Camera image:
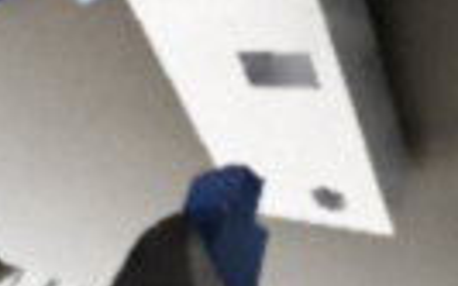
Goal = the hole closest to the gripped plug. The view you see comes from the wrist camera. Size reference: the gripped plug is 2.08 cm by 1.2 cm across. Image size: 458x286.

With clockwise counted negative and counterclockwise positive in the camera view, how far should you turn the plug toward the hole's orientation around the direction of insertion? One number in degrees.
-21°

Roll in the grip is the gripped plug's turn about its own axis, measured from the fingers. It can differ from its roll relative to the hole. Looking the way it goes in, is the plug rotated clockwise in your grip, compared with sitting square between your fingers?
No

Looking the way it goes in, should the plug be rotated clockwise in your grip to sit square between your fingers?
Yes

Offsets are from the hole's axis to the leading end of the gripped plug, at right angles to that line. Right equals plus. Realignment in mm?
-2.0 mm

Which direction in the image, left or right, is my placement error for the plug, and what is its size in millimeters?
Right, 2.0 mm

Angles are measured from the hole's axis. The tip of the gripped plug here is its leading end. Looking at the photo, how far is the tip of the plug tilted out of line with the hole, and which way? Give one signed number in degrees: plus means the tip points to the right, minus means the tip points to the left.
-11°

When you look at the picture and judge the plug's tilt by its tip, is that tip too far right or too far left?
The tip is too far left.
